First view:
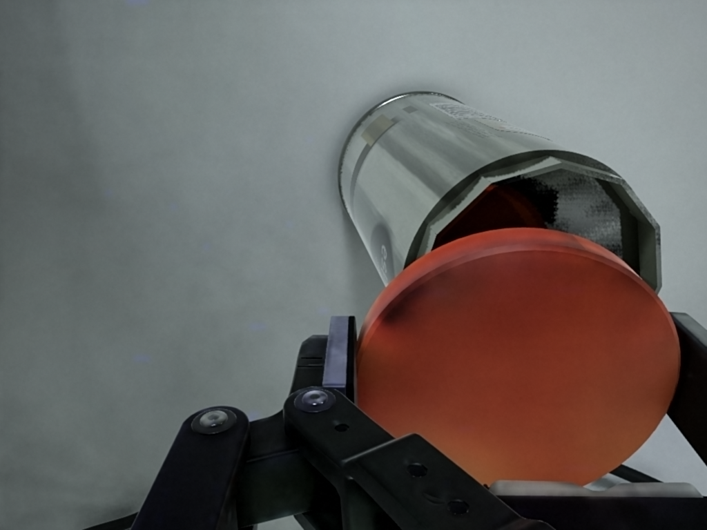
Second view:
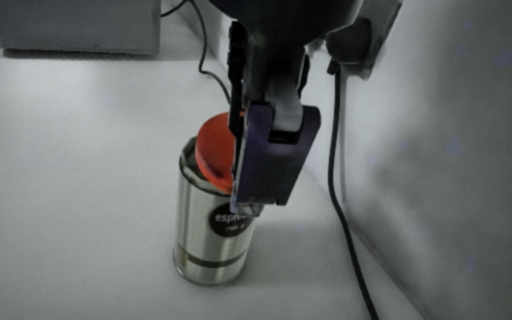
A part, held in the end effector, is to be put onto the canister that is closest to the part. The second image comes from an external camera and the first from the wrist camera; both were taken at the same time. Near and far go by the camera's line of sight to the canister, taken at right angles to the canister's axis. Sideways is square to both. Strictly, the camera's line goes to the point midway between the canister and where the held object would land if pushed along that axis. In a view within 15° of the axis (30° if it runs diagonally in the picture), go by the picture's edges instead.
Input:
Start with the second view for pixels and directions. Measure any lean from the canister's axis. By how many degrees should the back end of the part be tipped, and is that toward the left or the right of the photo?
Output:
6°, toward the left.
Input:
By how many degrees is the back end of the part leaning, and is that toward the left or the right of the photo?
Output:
6°, toward the right.
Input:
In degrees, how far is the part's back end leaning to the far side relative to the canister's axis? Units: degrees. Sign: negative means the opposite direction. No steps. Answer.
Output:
-9
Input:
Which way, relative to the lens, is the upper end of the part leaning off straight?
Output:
Toward the lens
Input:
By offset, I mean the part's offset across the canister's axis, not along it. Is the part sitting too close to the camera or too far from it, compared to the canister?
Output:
Too close
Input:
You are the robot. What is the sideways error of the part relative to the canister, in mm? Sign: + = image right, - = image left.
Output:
+15 mm
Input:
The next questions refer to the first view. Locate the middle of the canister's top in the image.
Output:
(542, 293)
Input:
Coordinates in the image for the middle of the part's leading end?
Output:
(504, 365)
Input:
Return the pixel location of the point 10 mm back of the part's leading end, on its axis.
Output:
(513, 391)
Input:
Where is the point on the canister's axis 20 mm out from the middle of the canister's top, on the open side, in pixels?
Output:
(580, 329)
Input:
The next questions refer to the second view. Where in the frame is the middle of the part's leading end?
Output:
(247, 156)
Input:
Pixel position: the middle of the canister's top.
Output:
(227, 155)
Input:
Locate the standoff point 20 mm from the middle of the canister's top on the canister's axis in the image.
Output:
(231, 134)
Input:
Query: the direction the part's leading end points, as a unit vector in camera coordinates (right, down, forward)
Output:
[-0.28, 0.64, 0.71]
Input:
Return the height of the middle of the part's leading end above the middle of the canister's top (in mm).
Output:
12
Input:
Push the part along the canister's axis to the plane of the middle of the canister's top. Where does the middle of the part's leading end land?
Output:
(244, 169)
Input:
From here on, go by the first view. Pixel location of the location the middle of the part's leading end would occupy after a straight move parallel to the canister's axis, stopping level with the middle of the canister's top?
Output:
(487, 341)
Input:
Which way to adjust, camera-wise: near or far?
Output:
Near.
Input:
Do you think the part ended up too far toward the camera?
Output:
No
